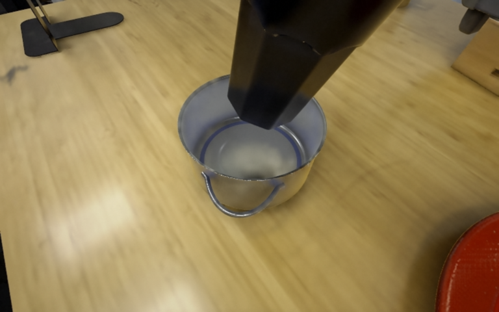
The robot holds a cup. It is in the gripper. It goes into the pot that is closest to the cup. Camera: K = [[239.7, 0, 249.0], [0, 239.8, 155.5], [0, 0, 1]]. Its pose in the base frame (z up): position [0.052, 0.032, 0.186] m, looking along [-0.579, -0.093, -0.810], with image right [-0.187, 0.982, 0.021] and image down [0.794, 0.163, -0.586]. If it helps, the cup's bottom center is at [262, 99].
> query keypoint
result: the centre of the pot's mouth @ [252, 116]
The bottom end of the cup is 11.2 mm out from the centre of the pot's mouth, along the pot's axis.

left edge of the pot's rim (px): [181, 112]
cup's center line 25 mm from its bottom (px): [273, 76]
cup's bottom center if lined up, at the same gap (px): [253, 106]
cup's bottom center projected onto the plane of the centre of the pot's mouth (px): [261, 110]
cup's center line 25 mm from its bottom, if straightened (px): [265, 71]

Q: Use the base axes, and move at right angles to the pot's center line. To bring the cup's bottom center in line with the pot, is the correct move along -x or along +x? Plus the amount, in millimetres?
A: 8.6 mm +x

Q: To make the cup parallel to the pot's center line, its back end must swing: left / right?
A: left

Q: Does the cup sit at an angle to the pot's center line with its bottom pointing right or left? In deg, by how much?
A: 13° left

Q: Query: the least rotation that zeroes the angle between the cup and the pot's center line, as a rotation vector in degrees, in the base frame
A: [14, -8, 0]

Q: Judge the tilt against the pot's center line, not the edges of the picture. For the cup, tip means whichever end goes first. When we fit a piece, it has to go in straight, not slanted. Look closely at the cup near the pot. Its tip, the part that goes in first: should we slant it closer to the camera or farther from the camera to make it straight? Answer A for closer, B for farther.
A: A

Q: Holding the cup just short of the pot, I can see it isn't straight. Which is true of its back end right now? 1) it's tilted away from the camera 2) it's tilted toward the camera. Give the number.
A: 2

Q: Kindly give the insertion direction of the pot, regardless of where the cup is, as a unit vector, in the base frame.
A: [0.00, 0.00, -1.00]

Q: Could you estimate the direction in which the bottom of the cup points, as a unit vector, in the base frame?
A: [-0.13, -0.25, -0.96]

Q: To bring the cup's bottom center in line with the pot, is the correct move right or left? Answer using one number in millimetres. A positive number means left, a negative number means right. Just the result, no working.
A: 7.1

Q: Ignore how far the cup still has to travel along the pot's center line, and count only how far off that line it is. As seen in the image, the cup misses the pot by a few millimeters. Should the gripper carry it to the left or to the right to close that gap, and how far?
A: To the left, 7.1 mm

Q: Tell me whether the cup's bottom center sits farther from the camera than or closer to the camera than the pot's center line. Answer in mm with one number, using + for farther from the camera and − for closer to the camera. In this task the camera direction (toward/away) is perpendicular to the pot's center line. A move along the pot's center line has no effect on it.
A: 7.8

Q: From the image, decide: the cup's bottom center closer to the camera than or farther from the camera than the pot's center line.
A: farther
